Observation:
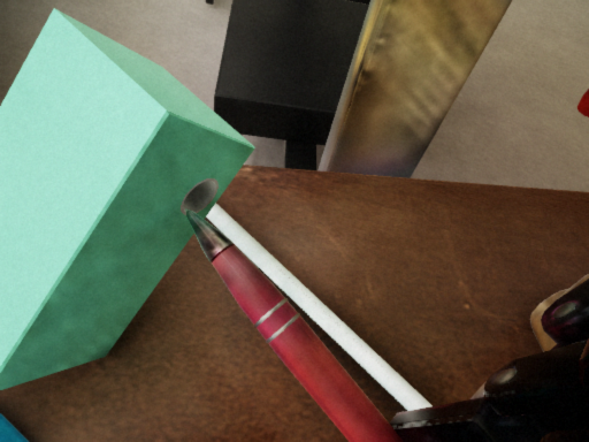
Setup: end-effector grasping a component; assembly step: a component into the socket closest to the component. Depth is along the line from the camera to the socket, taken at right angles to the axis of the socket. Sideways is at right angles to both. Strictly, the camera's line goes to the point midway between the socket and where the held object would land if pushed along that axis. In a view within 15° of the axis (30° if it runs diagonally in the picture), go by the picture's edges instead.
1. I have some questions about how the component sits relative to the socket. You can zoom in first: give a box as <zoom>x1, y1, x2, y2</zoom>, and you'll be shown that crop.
<zoom>100, 140, 270, 310</zoom>
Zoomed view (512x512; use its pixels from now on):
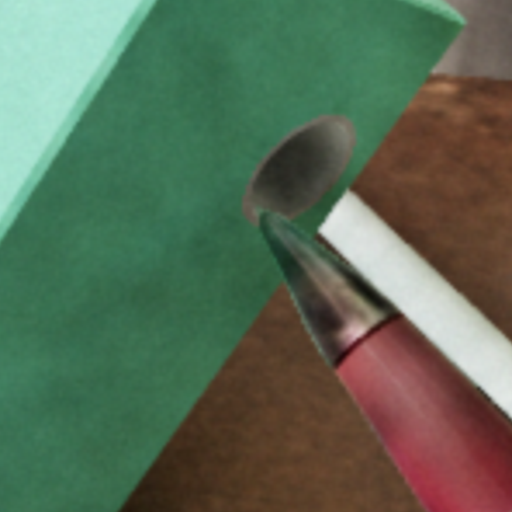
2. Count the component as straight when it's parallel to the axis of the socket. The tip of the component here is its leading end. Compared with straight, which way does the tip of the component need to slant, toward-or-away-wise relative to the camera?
Away from the camera
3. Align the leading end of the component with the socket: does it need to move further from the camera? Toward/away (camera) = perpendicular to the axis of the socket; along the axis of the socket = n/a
yes
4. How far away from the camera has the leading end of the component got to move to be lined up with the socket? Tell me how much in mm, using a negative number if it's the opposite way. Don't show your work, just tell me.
5.6
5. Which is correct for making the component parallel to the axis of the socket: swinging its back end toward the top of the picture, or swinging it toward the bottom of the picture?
up
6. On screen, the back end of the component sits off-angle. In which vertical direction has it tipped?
Down
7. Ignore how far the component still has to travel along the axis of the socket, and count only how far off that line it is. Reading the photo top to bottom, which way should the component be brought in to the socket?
Toward the top
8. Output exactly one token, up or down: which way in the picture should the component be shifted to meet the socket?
up
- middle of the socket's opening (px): (300, 171)
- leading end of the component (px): (257, 206)
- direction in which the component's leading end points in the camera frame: [-0.65, -0.75, 0.15]
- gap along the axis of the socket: 2.7 mm
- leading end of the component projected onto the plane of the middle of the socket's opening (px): (239, 188)
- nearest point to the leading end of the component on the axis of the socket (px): (318, 188)
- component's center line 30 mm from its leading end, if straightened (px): (476, 428)
